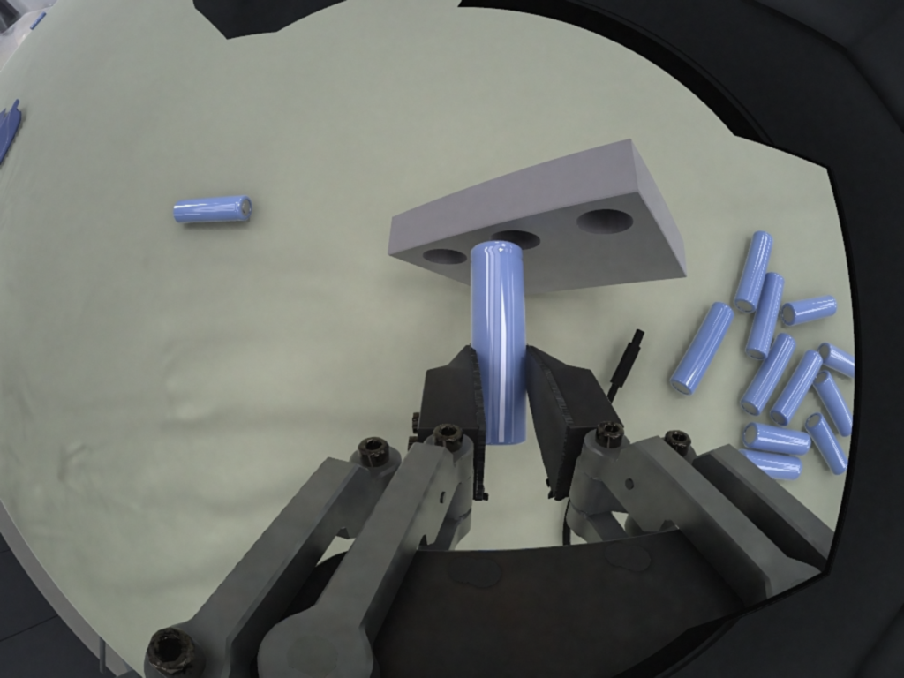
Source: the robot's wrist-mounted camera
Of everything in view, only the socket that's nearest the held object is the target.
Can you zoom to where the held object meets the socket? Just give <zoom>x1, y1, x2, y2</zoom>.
<zoom>300, 70, 580, 350</zoom>
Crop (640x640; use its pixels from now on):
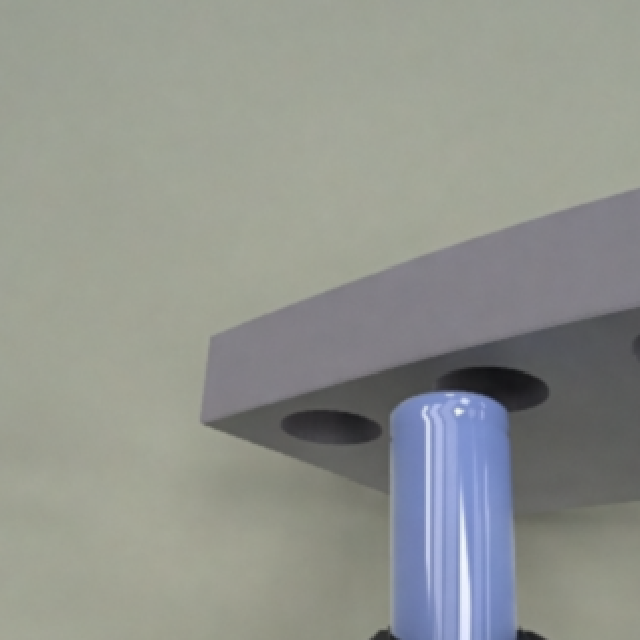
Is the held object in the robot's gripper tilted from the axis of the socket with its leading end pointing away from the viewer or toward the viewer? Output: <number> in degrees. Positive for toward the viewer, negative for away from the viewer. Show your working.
If it were straight, the held object would be seen about 69° from end-on
It's seen about 68° from end-on
Its rear end leans 69 - 68 = 1° toward the viewer, so its leading end points away from the viewer
So: -1
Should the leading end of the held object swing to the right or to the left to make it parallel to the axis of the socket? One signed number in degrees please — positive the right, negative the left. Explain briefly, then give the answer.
Leading end at (448, 411)
30 mm back along its center line: (453, 606)
If it were straight, that would be at (439, 607)
The difference has a component of 13.5 px to the right
At about 6.95 px/mm, that's 13.5 / 6.95 = 1.9 mm
Its rear end leans asin(1.9 / 30) = 4° that way, so its leading end points to the left
So: 4
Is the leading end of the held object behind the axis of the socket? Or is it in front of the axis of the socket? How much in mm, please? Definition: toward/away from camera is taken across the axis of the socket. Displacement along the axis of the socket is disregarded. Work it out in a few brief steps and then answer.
Leading end at (448, 411), socket at (491, 391)
Gap along the axis ≈ 7.9 mm
Pushed straight in, it lands at (450, 364)
Its miss has a component of 25.1 px toward the viewer
Scale that way ≈ 2.47 px/mm
Offset = 25.1 / 2.47 = 10.2 mm
So: in front, 10.2 mm
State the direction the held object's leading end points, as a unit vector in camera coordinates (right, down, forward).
[0.01, -0.99, 0.15]
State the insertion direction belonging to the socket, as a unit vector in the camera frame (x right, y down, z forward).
[0.07, -0.99, 0.14]
